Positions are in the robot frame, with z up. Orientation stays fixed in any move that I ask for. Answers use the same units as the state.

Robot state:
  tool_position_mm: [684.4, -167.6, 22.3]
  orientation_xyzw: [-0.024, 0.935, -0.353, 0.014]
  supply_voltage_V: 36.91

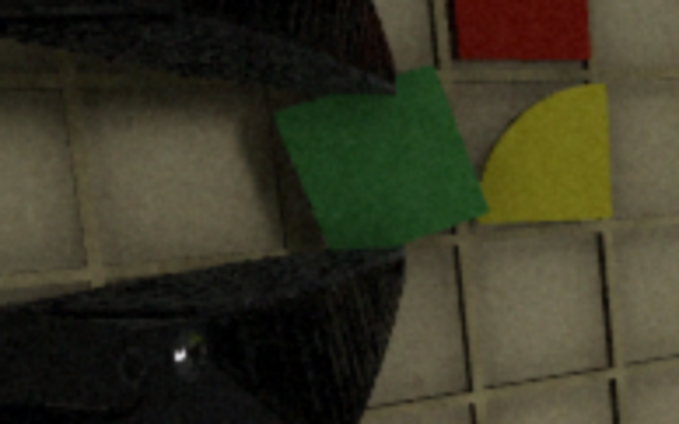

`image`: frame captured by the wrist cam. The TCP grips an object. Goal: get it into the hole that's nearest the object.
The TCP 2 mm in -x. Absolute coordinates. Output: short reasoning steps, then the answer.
Now at [684.4, -167.6, 22.3]
Move by [-2.0, 0.0, 0.0]
x: 684.4 - 2.0 = 682.4
y: -167.6 + 0.0 = -167.6
z: 22.3 + 0.0 = 22.3
=> [682.4, -167.6, 22.3]
